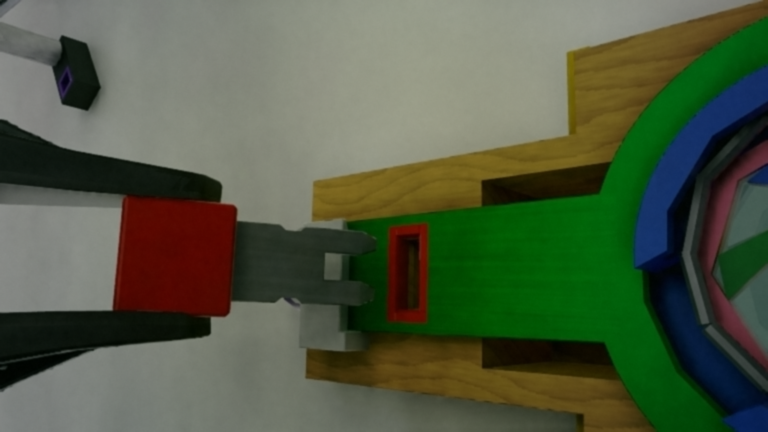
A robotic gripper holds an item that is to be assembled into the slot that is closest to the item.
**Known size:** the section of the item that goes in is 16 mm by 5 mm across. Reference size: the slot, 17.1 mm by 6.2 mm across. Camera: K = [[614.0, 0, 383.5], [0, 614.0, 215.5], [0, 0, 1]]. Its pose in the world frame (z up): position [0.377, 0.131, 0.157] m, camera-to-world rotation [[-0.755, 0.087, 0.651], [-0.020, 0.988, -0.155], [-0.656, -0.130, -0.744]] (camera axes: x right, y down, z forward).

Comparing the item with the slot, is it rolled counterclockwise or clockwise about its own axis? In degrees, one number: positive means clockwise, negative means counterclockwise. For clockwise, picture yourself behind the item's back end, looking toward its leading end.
3
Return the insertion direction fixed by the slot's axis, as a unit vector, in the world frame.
[0.00, 0.00, -1.00]
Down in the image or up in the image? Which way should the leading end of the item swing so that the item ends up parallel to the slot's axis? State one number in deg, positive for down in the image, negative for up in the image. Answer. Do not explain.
2
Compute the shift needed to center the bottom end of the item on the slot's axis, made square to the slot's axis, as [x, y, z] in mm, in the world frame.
[0.3, 0.1, 0.0]
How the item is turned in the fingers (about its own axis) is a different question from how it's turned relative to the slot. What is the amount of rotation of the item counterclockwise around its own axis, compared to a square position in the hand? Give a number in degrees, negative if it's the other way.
-2
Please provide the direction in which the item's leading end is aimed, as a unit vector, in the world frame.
[-0.42, 0.01, -0.91]
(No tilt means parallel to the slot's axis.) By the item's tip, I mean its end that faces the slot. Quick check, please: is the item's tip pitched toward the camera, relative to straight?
Yes
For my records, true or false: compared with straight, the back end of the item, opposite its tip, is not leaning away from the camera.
False
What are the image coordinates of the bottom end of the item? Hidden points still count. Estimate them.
(374, 269)
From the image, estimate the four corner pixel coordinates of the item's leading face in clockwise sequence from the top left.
(372, 237), (378, 236), (375, 302), (369, 301)
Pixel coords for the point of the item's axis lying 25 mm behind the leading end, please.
(261, 262)
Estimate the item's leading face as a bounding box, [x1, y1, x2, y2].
[369, 236, 378, 302]
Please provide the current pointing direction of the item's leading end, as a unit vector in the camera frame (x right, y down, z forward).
[0.91, 0.09, 0.40]
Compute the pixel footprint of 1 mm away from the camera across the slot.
3.3
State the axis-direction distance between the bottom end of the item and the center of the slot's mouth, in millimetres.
12.1
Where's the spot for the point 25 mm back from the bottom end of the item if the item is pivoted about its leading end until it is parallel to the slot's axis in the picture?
(286, 260)
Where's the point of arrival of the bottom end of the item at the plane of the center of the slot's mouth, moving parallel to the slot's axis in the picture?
(408, 272)
